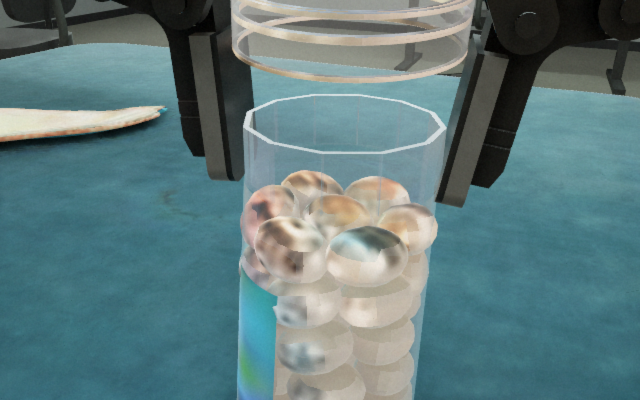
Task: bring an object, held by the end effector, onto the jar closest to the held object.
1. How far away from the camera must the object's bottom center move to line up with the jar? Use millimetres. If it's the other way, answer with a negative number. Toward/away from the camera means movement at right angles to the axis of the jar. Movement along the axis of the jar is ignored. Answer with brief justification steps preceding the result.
Bottom at x=348, y=45, jar at x=343, y=119
Gap along the axis ≈ 16.7 mm
Pushed straight on, it lands at x=346, y=113
Its miss has a component of 5.8 px farther from the camera
Scale that way ≈ 1.18 px/mm
Offset = 5.8 / 1.18 = 4.9 mm
So: -4.9

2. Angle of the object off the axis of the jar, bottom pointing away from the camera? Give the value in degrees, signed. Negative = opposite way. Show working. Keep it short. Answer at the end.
If it were straight, the object would be seen about 80° from end-on
It's seen about 75° from end-on
Its upper end leans 80 - 75 = 5° closer to the camera, so its bottom points farther from the camera
So: 5

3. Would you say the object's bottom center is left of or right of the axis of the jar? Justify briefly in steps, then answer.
Bottom at x=348, y=45, jar at x=343, y=119
Gap along the axis ≈ 16.7 mm
Pushed straight on, it lands at x=346, y=113
Its miss has a component of 2.5 px right
Scale that way ≈ 4.06 px/mm
Offset = 2.5 / 4.06 = 0.6 mm
So: Right
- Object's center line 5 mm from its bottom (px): x=349, y=24
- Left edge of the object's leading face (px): x=233, y=43
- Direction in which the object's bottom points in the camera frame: [-0.01, 0.86, 0.51]
